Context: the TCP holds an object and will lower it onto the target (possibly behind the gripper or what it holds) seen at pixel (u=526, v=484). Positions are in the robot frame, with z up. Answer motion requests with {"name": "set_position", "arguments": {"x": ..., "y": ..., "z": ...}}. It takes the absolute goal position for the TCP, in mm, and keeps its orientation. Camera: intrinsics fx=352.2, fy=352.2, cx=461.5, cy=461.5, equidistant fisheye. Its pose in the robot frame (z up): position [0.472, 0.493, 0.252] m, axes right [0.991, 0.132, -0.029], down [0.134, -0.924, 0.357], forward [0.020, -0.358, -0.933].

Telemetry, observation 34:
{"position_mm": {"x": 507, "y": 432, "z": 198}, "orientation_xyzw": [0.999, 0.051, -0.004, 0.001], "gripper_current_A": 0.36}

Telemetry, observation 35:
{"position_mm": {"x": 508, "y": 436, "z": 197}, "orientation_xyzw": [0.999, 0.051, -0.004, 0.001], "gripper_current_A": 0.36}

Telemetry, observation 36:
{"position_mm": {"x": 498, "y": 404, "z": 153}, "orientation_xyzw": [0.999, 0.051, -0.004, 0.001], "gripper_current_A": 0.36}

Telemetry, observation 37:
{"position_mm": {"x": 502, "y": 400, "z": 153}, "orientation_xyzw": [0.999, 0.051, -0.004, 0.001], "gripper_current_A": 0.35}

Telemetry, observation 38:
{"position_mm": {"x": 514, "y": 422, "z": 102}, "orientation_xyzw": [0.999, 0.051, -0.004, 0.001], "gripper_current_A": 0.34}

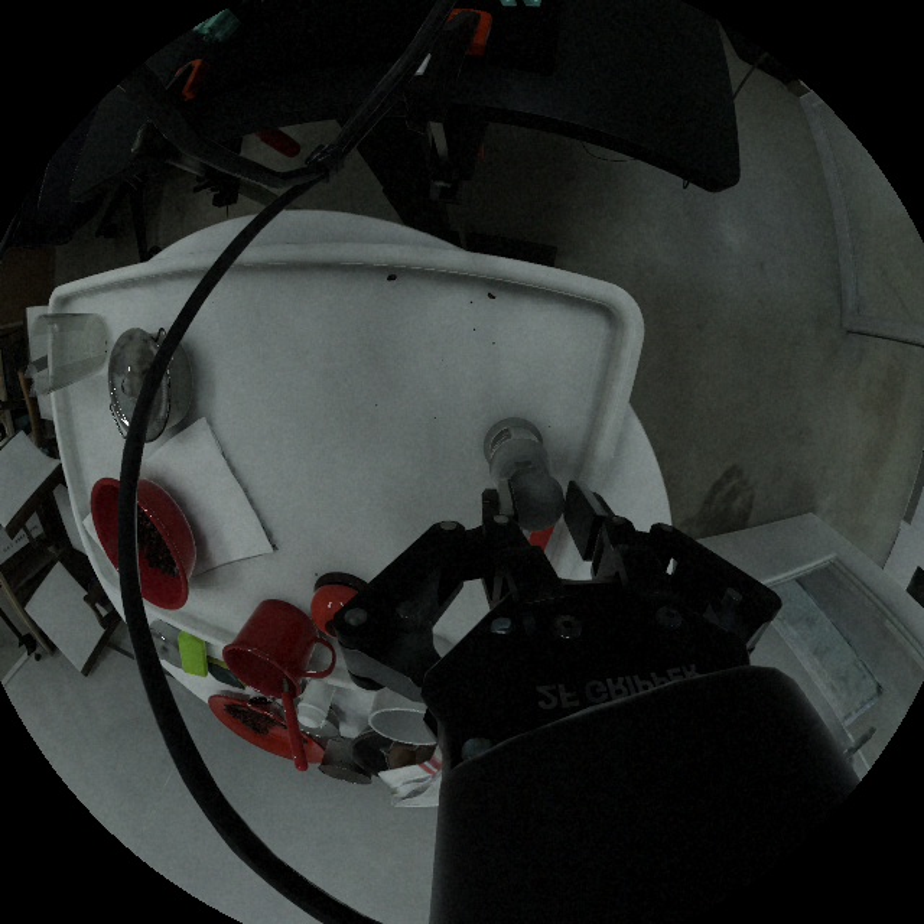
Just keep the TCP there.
{"name": "set_position", "arguments": {"x": 514, "y": 422, "z": 102}}

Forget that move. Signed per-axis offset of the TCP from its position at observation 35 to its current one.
{"x": 6, "y": -14, "z": -95}

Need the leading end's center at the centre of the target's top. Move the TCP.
{"name": "set_position", "arguments": {"x": 513, "y": 420, "z": 78}}

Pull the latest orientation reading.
[0.999, 0.051, -0.004, 0.001]
